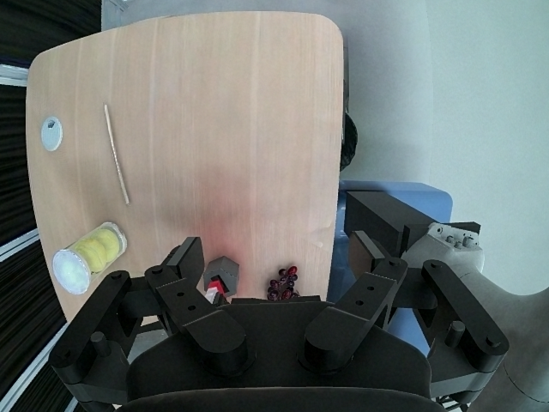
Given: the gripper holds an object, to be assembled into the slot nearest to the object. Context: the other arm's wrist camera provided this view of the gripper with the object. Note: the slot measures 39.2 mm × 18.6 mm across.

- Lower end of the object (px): (218, 290)
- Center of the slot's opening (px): (220, 284)
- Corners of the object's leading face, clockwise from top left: (209, 282), (219, 280), (227, 298), (218, 300)
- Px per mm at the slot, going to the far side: 0.5
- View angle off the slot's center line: 34.0 degrees

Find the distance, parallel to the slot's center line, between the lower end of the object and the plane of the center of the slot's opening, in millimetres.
Can't tell exactly from this far: probably 0 to 37 mm. A closer look would settle it.
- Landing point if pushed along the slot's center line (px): (219, 286)

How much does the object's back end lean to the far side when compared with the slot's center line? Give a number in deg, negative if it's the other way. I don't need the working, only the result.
-3.1

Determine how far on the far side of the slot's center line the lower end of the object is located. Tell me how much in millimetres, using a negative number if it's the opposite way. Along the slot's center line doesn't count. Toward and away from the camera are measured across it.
2.9

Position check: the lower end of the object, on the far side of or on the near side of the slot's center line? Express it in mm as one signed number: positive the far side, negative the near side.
2.9

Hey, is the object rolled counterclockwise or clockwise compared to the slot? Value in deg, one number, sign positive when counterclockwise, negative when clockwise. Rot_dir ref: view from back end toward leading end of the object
-8.1
